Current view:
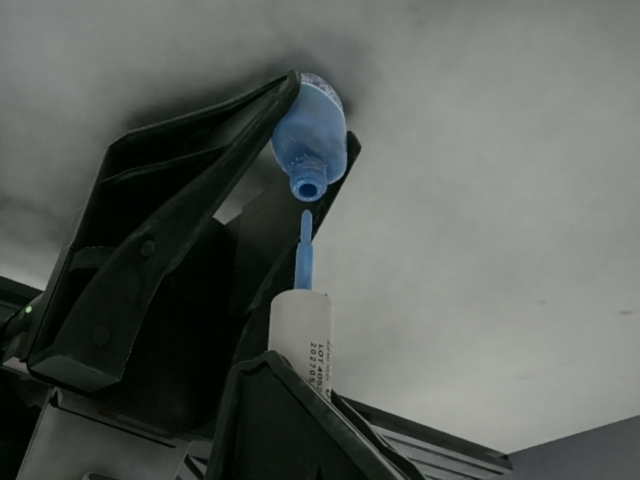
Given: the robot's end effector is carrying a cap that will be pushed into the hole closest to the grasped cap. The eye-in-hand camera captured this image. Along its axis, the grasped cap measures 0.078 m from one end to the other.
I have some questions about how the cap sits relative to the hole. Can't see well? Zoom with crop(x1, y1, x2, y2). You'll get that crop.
crop(190, 110, 380, 300)
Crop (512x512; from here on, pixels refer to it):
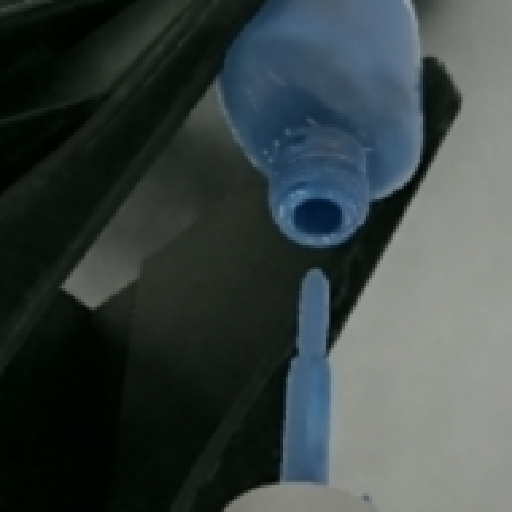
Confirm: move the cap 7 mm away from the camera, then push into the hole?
Yes. It's already straight, so go ahead.
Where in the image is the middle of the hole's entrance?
[318, 217]
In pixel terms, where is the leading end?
[315, 273]
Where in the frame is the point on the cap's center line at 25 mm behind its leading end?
[306, 452]
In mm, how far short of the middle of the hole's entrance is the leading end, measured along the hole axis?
16 mm
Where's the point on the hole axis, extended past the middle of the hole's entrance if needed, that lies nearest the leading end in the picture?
[315, 313]
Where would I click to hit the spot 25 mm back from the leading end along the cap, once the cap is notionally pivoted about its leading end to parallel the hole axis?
[311, 450]
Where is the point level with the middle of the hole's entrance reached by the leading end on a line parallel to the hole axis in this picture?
[318, 176]
